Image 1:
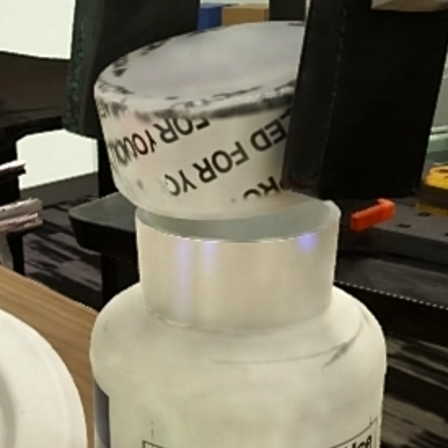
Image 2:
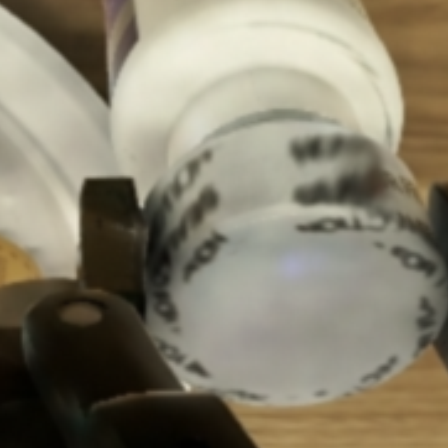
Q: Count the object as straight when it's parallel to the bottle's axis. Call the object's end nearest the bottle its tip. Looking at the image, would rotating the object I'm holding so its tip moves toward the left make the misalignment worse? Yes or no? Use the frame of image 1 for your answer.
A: No

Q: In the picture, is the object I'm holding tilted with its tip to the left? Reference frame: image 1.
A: No

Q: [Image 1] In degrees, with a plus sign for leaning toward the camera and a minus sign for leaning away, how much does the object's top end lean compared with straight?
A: +9.3°

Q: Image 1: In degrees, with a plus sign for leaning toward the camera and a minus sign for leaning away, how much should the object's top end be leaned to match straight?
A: -9.3°

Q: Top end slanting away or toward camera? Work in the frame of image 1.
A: toward

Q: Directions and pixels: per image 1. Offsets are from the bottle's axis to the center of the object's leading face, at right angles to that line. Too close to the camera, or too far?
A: Too far.
